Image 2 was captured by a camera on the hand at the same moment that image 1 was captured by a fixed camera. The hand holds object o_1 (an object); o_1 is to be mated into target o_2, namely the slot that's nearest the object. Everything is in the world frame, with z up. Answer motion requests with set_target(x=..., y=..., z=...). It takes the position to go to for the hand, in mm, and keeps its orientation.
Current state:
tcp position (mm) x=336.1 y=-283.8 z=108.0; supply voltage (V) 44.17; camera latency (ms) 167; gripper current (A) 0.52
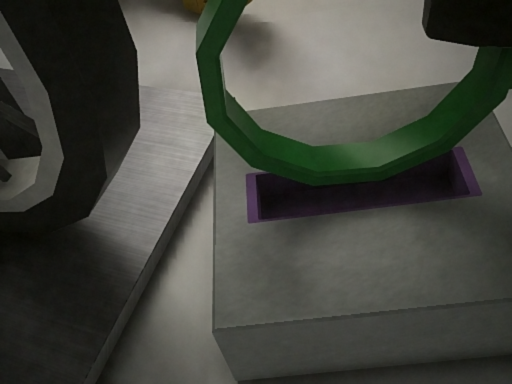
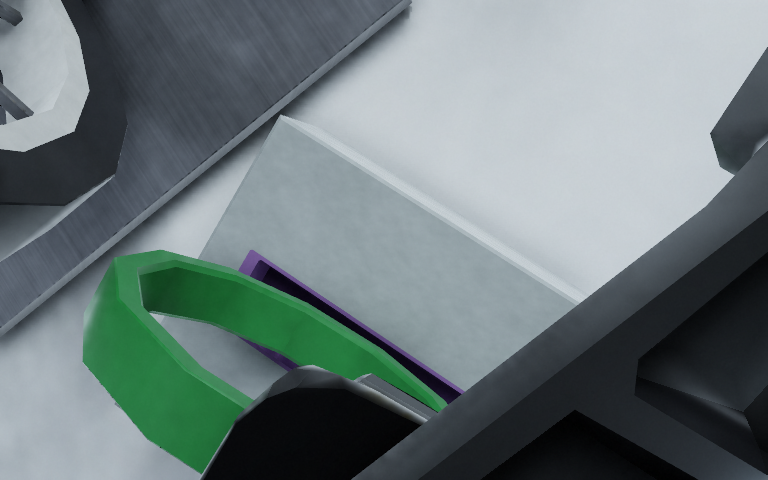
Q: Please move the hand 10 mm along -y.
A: set_target(x=336.1, y=-293.8, z=108.0)
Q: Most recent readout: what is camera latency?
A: 167 ms
